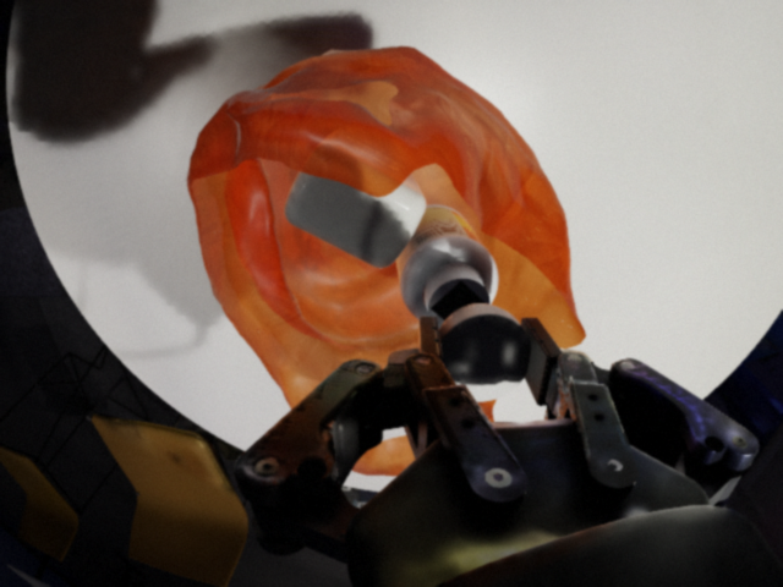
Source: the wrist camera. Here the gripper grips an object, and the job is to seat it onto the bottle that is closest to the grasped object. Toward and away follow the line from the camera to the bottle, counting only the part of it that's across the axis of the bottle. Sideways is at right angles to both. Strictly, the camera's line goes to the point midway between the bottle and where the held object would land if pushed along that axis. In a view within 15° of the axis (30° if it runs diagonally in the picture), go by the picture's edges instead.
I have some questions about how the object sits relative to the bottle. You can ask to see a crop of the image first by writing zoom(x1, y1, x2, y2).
zoom(390, 200, 580, 390)
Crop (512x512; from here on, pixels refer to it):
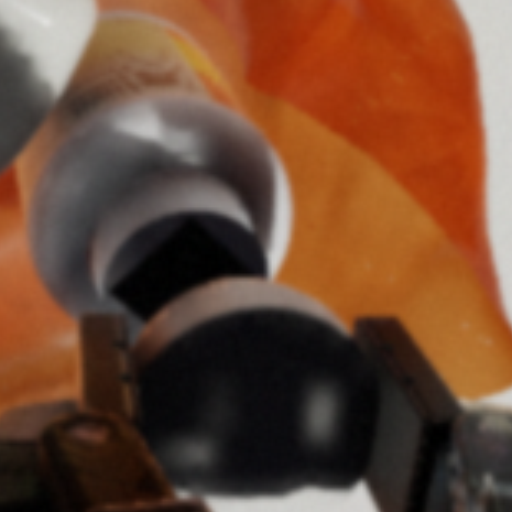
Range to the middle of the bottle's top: 19.8 cm
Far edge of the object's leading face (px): (271, 474)
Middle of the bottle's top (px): (186, 287)

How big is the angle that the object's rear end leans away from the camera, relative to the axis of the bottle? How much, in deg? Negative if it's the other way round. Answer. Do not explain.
-12.3

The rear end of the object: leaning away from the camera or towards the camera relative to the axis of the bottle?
Towards
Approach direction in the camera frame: [-0.05, -0.47, 0.88]
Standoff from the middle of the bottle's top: 32 mm
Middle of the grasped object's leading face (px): (236, 385)
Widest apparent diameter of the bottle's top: 171 px
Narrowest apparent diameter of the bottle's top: 143 px
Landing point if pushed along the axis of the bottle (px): (195, 283)
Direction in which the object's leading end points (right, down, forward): [0.04, -0.30, 0.95]
